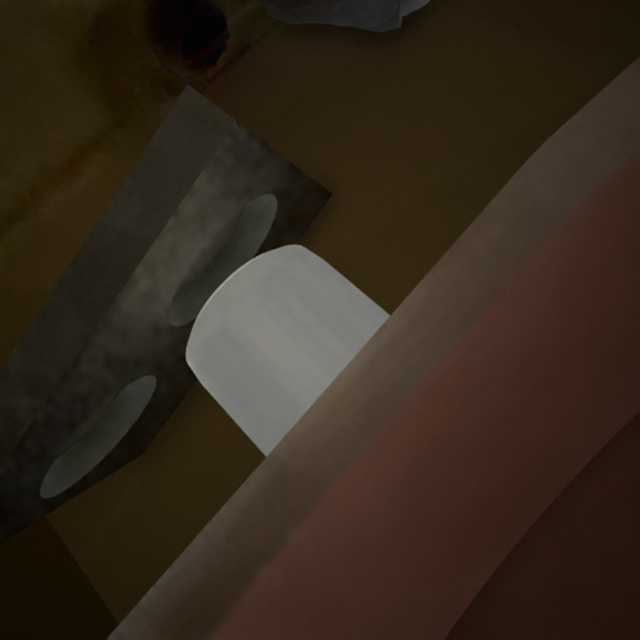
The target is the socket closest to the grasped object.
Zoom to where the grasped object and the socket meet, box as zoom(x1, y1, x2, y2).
zoom(40, 150, 430, 540)
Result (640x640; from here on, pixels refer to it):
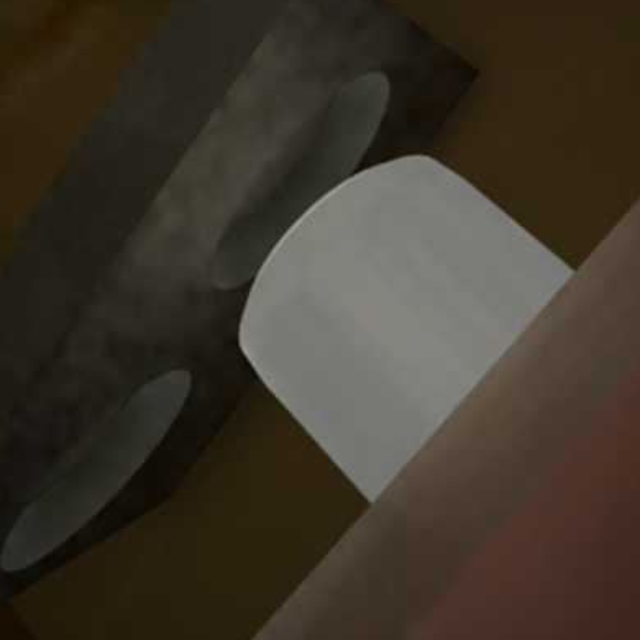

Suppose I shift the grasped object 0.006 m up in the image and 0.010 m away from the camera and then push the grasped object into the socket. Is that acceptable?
Not yet. Swing the grasped object's back end 5° up in the image and 12° away from the camera, pivoting on its leading end. Then make that move, and slide it straight in.
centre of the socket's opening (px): [304, 183]
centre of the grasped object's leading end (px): [335, 251]
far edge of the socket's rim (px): [328, 205]
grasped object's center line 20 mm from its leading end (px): [411, 324]
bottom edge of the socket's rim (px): [219, 288]
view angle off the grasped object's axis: 67°
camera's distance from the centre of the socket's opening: 19.9 cm
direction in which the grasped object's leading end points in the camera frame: [-0.70, -0.65, 0.30]
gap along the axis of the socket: 0.015 m
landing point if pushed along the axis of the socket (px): [271, 199]
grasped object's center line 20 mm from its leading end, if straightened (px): [421, 319]
